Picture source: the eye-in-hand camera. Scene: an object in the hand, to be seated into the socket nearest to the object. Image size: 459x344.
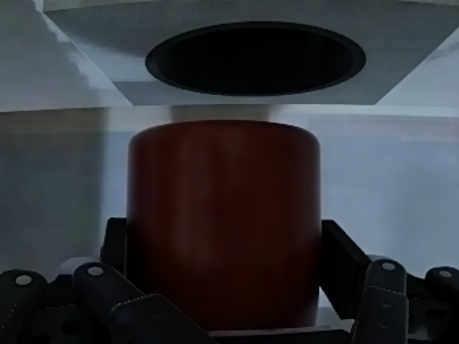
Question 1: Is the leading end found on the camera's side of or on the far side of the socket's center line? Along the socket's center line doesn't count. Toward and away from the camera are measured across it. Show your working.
Leading end at [223, 137], socket at [255, 67]
Gap along the axis ≈ 24.9 mm
Pushed straight in, it lands at [223, 73]
Its miss has a component of 5.9 px away from the camera
Scale that way ≈ 0.85 px/mm
Offset = 5.9 / 0.85 = 6.9 mm
So: far side
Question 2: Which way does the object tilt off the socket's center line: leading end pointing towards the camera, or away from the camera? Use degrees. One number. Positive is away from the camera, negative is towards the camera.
0
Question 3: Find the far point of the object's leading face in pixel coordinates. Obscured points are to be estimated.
[226, 150]
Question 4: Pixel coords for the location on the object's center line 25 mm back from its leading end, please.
[223, 204]
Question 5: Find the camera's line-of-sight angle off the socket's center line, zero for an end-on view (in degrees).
71
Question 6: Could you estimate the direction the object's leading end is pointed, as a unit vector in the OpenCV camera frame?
[0.02, -1.00, 0.09]
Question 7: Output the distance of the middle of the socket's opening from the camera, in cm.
16.9 cm
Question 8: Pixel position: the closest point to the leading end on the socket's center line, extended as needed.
[257, 133]
